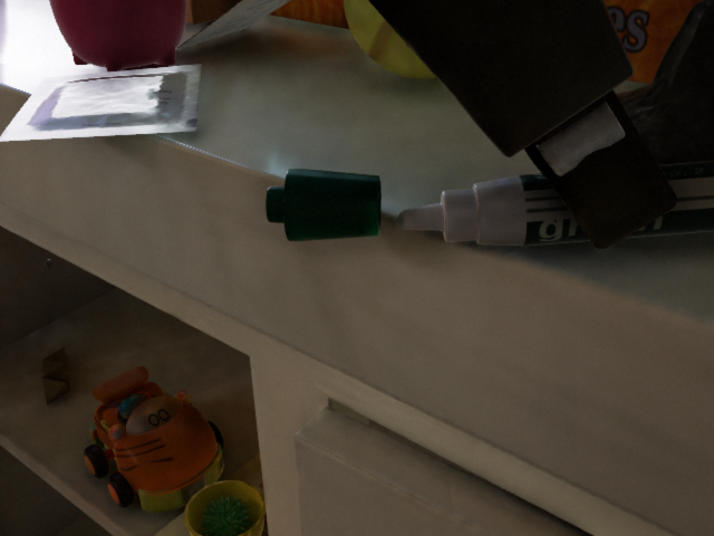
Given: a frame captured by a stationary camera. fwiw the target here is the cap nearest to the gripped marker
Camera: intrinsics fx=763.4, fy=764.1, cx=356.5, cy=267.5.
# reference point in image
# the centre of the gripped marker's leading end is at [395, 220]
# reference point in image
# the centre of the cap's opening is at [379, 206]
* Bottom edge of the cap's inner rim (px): [379, 232]
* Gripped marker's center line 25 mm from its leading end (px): [495, 212]
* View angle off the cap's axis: 87 deg
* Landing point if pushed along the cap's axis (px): [379, 220]

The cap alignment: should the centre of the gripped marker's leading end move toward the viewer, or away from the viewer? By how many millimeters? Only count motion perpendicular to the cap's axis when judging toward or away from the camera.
Hard to tell from this view: somewhere between 18.0 mm toward and 7.0 mm away. I'd look again from closer, or from another side.

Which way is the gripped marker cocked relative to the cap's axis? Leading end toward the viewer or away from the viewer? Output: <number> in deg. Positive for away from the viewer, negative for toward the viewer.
-2
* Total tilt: 5 deg
